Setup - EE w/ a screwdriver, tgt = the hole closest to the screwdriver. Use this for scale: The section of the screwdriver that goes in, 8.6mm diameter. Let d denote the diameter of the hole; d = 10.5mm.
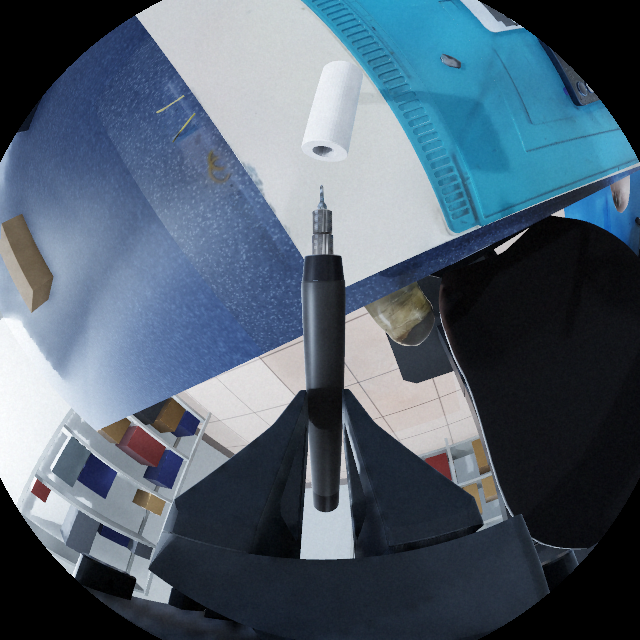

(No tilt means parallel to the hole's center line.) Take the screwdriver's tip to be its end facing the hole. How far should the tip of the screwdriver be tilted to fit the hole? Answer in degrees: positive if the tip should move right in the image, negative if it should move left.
+11°
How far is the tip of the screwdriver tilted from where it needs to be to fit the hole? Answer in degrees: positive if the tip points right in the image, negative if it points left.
-11°
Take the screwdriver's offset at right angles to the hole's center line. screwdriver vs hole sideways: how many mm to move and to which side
1.7 mm, left
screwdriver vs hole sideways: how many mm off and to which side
1.7 mm, right
